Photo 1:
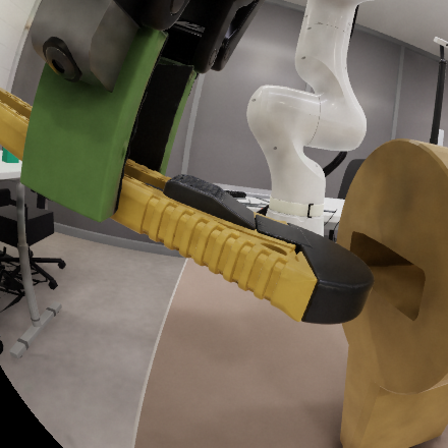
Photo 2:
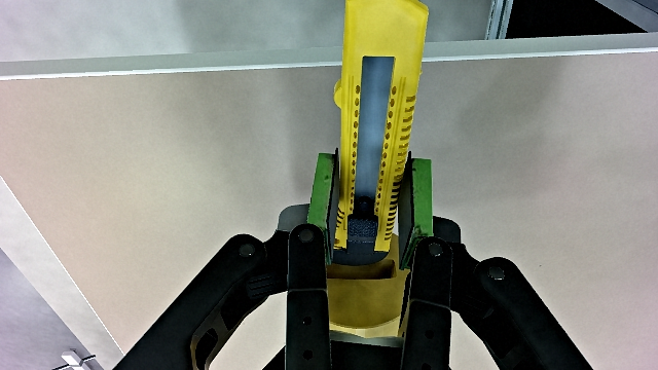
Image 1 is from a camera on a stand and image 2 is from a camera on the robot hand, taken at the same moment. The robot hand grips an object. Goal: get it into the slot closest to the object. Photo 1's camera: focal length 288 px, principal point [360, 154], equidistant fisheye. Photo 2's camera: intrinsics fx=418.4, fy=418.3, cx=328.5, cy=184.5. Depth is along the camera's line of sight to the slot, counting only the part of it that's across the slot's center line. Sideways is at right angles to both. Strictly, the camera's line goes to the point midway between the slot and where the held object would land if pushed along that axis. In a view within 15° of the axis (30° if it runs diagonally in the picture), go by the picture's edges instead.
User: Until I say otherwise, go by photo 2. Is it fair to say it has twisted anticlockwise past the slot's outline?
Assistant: No
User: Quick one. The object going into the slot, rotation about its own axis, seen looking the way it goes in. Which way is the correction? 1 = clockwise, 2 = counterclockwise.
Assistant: 2
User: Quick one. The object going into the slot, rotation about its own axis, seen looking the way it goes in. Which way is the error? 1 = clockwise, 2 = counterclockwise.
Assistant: 1
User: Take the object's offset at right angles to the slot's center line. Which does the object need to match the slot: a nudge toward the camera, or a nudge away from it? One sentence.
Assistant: It needs a nudge toward the camera.
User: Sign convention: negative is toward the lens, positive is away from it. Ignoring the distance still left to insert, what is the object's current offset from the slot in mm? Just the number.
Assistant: 1.5
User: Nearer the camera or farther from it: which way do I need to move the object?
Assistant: Nearer the camera.
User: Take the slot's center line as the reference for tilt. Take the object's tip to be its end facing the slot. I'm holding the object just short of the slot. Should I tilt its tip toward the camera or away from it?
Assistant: Toward the camera.
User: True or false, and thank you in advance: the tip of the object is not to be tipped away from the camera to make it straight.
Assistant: True
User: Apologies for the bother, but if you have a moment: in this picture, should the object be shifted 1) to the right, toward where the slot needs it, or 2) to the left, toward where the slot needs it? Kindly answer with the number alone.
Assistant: 1
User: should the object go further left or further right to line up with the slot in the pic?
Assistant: further right
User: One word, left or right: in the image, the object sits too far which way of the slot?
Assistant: left
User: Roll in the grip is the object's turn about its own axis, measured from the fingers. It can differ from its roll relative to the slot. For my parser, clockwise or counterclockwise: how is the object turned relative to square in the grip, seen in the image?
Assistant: counterclockwise
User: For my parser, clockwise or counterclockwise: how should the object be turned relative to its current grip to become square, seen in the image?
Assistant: clockwise
